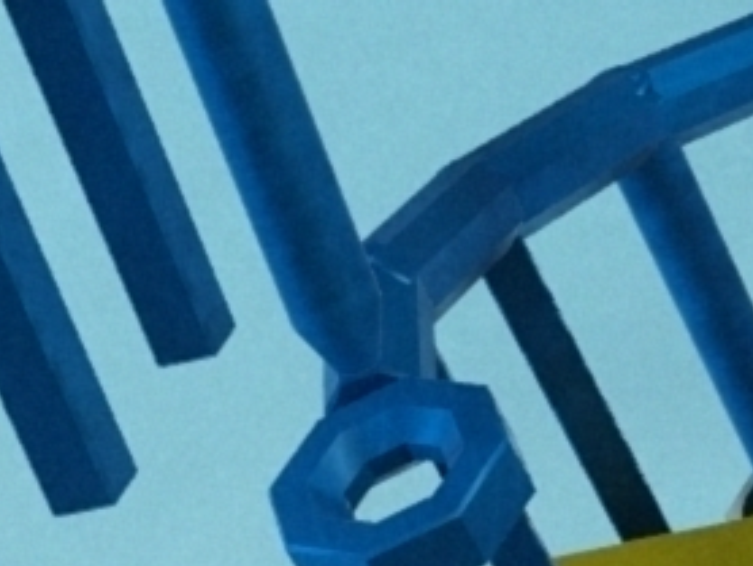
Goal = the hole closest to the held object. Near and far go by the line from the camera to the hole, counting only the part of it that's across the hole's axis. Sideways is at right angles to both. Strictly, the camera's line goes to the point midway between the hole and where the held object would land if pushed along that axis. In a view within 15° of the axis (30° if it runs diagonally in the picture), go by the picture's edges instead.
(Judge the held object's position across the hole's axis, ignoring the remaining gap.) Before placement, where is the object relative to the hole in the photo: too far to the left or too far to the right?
It's too far to the right.
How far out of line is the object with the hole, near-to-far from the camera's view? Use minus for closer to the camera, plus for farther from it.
+0.6 mm
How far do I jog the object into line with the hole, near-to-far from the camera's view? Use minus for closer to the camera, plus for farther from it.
-0.6 mm
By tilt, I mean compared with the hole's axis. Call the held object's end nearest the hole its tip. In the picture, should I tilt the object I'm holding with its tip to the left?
No
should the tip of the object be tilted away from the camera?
yes
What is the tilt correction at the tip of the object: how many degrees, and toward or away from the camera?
13° away from the camera
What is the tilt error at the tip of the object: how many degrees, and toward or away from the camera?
13° toward the camera
